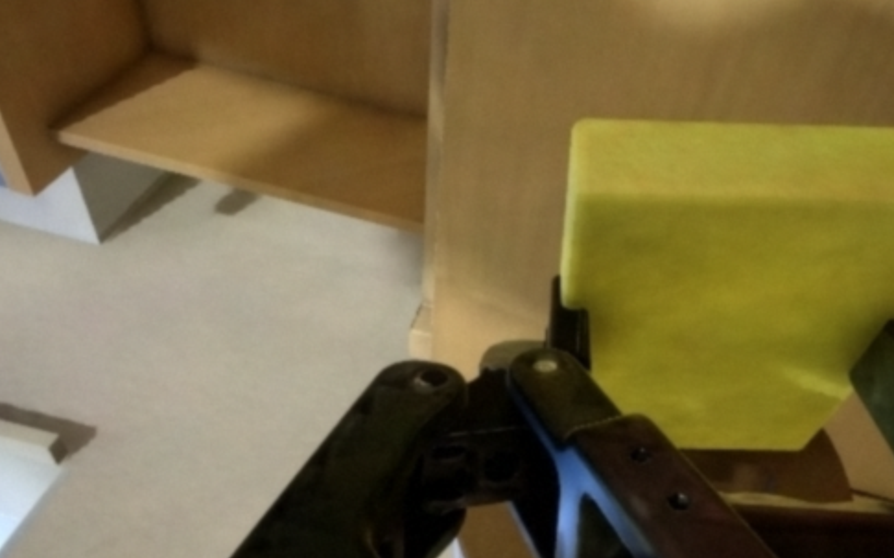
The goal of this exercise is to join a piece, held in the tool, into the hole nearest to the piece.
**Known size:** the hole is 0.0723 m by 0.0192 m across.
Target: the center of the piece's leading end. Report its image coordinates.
[675, 420]
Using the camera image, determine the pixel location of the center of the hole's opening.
[652, 472]
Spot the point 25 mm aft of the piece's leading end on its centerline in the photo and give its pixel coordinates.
[691, 383]
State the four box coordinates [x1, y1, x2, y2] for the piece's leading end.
[551, 389, 802, 452]
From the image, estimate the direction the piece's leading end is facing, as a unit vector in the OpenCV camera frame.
[-0.05, 0.59, 0.81]
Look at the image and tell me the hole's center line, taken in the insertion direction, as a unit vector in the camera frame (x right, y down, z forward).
[-0.07, 0.75, 0.66]
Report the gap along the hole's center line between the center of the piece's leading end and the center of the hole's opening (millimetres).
16.9
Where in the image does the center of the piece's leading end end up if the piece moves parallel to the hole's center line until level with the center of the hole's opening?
[666, 453]
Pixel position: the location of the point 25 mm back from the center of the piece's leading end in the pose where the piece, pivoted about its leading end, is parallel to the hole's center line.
[690, 365]
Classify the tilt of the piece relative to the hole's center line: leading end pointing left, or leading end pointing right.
Left
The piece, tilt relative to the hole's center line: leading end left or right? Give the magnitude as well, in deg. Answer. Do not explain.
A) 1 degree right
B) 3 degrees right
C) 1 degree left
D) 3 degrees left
D
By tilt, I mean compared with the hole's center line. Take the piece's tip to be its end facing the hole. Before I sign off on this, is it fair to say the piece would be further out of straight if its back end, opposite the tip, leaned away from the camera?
No
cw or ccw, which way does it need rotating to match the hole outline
cw
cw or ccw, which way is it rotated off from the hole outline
ccw
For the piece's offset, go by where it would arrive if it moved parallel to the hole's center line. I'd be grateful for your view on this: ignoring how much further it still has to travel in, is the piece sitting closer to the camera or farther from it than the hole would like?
farther
